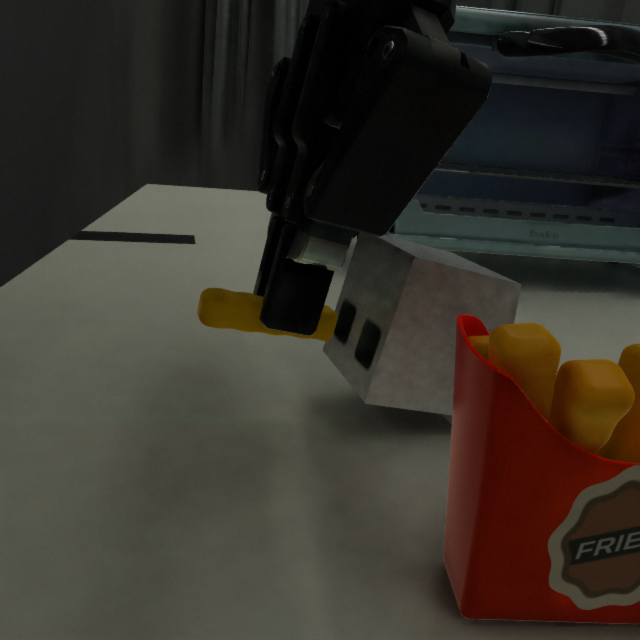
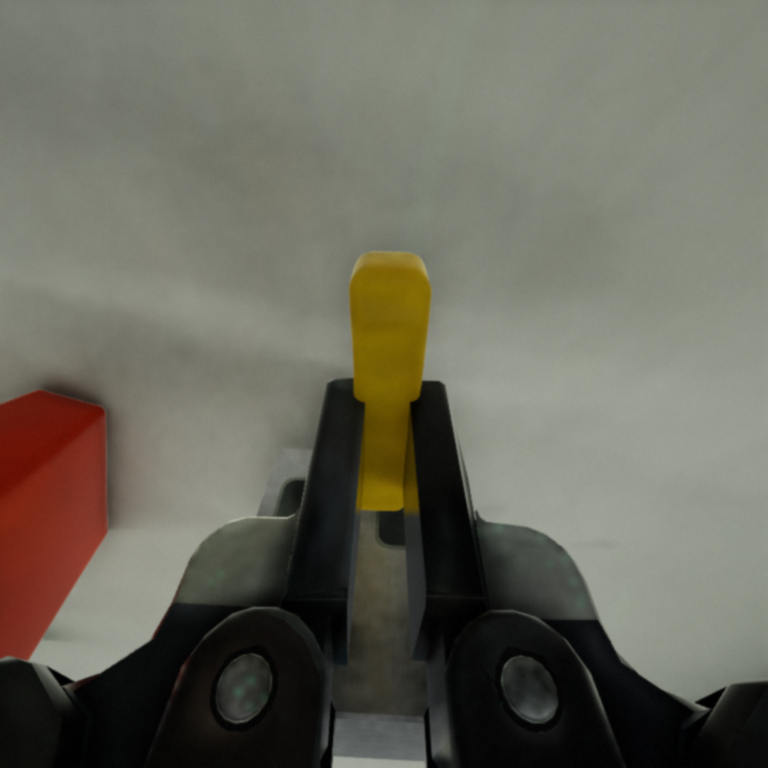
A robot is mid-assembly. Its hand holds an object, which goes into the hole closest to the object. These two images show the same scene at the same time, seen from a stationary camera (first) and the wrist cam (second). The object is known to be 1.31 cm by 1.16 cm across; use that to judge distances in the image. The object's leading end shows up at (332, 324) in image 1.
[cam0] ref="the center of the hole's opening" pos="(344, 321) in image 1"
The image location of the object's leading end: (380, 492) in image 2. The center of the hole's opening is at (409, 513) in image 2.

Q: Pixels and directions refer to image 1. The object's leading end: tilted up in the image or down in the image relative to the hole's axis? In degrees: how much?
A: 3° up
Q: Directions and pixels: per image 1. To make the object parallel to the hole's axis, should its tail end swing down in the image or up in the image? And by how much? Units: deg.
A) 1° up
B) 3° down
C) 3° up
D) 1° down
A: C
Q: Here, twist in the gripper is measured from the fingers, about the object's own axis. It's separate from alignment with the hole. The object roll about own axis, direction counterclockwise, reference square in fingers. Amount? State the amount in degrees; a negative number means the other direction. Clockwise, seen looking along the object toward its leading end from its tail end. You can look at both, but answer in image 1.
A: -2
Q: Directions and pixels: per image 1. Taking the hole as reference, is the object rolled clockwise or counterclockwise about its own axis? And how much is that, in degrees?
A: 0°
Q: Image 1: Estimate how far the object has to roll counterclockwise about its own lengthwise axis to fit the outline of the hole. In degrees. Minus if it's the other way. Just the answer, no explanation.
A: 0
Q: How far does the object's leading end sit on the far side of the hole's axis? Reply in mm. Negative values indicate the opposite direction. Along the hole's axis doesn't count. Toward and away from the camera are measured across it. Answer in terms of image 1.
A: -7
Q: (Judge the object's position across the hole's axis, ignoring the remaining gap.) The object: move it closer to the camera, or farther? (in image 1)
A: Farther
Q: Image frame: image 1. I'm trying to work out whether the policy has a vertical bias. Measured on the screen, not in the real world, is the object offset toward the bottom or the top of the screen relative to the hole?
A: Bottom
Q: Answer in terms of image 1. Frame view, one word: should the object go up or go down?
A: up
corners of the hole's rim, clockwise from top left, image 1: (344, 298), (357, 309), (345, 346), (333, 333)
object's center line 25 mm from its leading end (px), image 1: (272, 315)
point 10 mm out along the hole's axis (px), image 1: (322, 317)
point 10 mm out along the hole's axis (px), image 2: (413, 489)
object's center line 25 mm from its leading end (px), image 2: (383, 407)
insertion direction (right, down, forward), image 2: [-0.05, 0.78, 0.63]
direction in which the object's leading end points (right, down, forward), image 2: [-0.03, 0.80, 0.59]
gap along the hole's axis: 8 mm
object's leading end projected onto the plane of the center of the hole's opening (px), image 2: (379, 512)
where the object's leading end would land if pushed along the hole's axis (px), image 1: (351, 327)
